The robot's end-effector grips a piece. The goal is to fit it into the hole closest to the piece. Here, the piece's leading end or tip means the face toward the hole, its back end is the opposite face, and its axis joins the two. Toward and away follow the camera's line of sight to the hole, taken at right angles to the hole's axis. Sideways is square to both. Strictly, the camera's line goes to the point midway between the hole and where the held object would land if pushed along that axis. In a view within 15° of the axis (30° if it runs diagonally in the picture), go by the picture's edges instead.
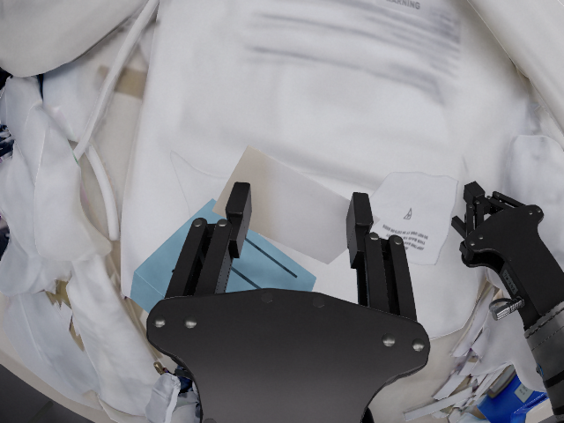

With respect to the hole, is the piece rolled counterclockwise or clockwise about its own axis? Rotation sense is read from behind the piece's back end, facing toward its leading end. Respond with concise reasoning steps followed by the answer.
Across its leading end, its midline runs from (212, 211) to (327, 264)
Matched to the hole, that would run from (220, 199) to (325, 278)
So it's rolled about 17° counterclockwise
So: Counterclockwise
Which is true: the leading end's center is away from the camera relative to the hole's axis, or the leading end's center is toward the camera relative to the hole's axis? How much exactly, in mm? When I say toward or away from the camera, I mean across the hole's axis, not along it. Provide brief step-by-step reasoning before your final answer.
Leading end at (273, 239), hole at (241, 275)
Gap along the axis ≈ 52.1 mm
Pushed straight in, it lands at (236, 281)
Its miss has a component of 7.8 px toward the camera
Scale that way ≈ 1.16 px/mm
Offset = 7.8 / 1.16 = 6.7 mm
So: Toward, 6.7 mm
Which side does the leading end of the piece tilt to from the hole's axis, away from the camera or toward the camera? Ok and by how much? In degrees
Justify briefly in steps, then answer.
If it were straight, the piece would be seen about 47° from end-on
It's seen about 47° from end-on
Its back end leans 47 - 47 = 0°
So: 0°
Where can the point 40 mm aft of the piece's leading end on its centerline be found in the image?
(315, 191)
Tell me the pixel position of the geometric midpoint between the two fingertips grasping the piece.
(299, 203)
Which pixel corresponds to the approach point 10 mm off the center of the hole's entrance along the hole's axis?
(247, 268)
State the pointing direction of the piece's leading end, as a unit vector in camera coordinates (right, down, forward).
[-0.50, 0.61, 0.61]
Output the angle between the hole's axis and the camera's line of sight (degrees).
37°
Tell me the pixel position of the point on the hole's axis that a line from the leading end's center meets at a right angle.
(278, 233)
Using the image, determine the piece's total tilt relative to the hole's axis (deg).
1°
